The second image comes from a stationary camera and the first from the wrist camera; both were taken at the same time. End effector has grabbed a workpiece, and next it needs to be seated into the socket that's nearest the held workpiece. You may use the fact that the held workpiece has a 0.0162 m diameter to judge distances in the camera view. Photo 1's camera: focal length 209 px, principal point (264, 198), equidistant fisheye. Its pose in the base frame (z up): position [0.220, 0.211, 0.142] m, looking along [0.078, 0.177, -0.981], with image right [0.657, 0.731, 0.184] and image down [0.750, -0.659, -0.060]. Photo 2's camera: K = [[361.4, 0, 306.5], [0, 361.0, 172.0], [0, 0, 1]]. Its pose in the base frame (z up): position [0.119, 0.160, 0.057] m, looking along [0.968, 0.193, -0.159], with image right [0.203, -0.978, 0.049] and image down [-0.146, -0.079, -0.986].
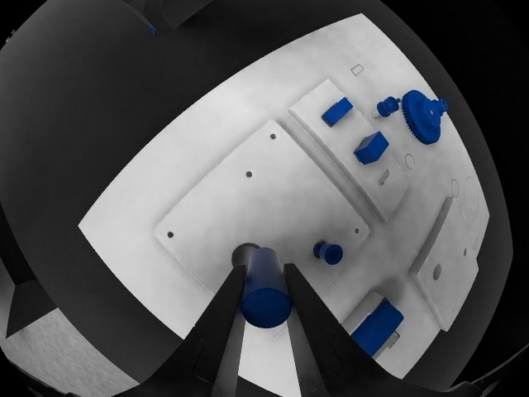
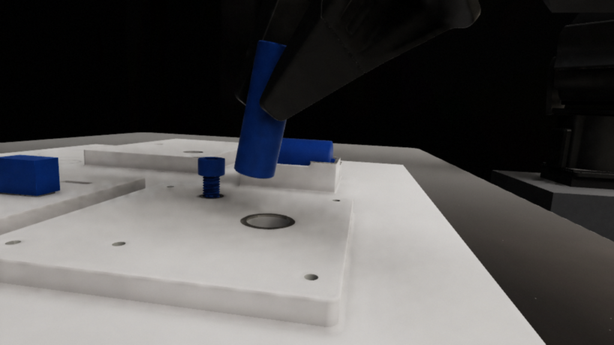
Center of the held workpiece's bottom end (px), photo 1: (264, 261)
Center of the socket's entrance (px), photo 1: (248, 259)
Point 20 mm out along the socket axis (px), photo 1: (252, 268)
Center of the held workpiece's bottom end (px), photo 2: (254, 172)
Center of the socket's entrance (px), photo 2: (268, 220)
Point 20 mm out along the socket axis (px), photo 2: (269, 171)
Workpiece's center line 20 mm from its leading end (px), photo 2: (264, 123)
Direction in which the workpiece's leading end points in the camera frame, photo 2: [-0.23, 0.95, 0.23]
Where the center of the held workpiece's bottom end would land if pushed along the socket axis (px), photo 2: (253, 217)
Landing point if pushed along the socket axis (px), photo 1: (258, 254)
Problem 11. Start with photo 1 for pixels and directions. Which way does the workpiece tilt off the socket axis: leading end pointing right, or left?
Right
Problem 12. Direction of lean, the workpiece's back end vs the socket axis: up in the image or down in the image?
Down
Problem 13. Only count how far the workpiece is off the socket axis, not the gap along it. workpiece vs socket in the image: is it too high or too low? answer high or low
high
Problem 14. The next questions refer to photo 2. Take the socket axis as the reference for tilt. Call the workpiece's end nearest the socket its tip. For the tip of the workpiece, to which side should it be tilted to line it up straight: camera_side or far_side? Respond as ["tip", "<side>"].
["tip", "camera_side"]
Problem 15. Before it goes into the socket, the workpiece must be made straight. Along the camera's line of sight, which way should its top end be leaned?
Away from the camera
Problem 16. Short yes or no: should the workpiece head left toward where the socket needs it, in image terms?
No
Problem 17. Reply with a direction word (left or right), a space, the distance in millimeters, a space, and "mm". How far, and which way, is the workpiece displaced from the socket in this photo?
left 6 mm
